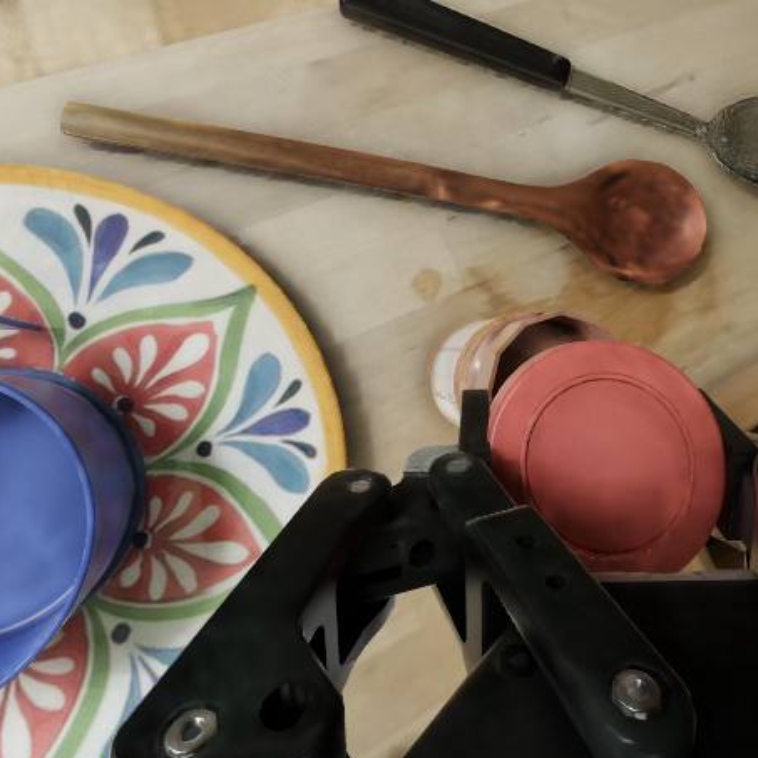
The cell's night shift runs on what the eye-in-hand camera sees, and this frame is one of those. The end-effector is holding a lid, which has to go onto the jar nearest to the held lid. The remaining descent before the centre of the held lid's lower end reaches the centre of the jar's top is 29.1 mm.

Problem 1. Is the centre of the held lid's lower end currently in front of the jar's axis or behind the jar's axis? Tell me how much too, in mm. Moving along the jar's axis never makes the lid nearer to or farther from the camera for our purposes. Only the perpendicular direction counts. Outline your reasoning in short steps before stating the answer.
Leading end at [590, 452], jar at [564, 391]
Gap along the axis ≈ 29.1 mm
Pushed straight on, it lands at [550, 436]
Its miss has a component of 4.0 px toward the viewer
Scale that way ≈ 3.06 px/mm
Offset = 4.0 / 3.06 = 1.3 mm
Answer: in front, 1.3 mm
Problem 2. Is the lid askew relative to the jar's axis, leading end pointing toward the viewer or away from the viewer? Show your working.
If it were straight, the lid would be seen about 26° from end-on
It's seen about 13° from end-on
Its tail end leans 26 - 13 = 13° toward the viewer, so its leading end points away from the viewer
Answer: away
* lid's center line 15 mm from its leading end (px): [603, 459]
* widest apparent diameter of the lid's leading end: 231 px
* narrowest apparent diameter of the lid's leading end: 216 px
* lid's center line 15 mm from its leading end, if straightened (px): [618, 462]
